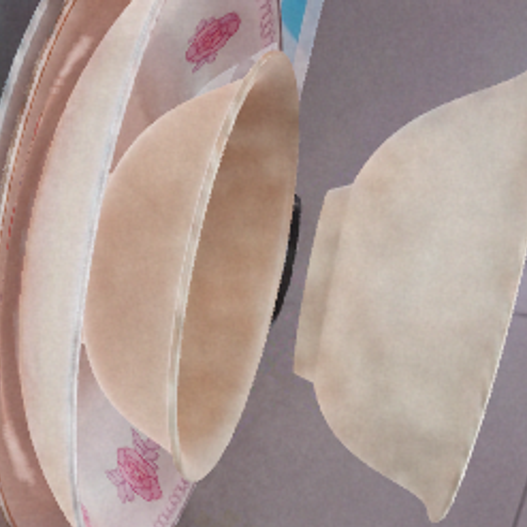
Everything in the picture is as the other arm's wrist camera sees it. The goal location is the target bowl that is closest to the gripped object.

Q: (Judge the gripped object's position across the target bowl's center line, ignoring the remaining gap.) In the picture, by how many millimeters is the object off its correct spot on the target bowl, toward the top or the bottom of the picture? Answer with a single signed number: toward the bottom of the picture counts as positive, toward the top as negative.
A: -1 mm

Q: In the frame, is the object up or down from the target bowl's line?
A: It's up from the line in the frame.

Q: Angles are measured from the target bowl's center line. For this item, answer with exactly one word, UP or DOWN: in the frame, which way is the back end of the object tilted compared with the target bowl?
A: UP

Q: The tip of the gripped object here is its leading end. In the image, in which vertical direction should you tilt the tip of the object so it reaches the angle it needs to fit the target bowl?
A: Up

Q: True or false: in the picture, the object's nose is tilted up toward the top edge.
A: False

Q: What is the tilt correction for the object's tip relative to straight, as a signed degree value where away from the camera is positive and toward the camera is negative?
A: +5°

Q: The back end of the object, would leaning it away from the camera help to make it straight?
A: No

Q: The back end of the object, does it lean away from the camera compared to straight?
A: Yes
